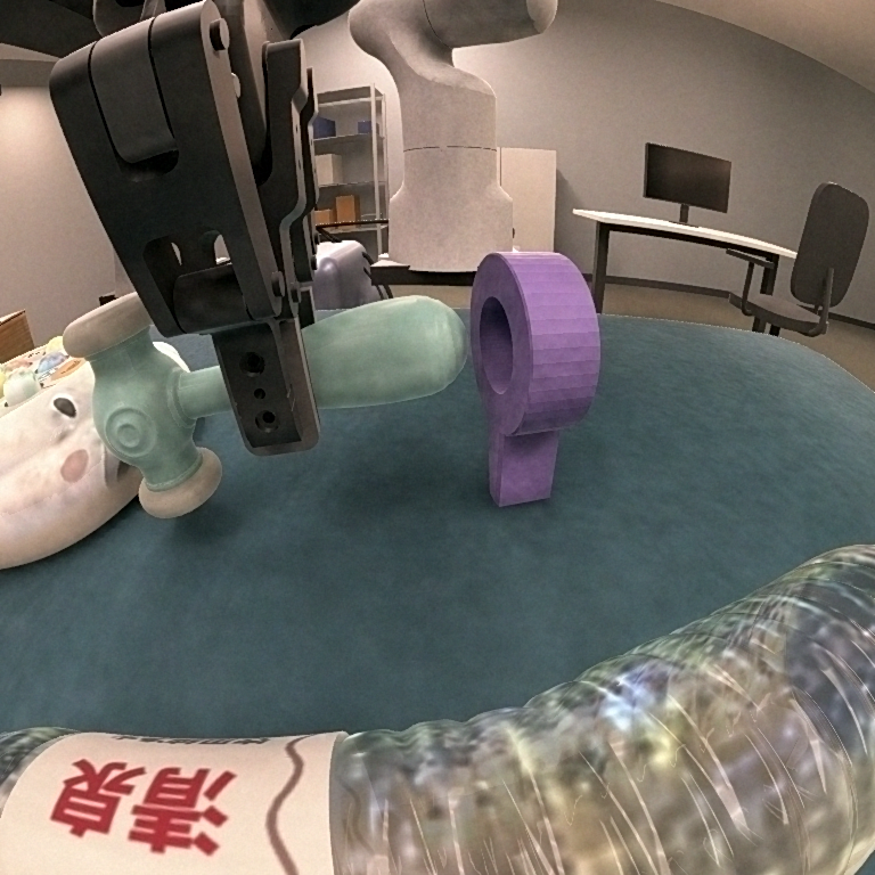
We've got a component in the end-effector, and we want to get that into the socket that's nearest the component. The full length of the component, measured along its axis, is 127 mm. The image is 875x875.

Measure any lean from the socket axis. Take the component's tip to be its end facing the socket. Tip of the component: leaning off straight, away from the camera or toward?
Toward

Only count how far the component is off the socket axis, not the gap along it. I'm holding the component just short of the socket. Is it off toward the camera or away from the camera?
It's off toward the camera.

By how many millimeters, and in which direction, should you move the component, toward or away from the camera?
3 mm away from the camera

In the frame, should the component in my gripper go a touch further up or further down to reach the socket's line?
down

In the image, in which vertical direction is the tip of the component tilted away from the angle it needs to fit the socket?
Up

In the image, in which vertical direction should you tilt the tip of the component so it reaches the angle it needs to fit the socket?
Down
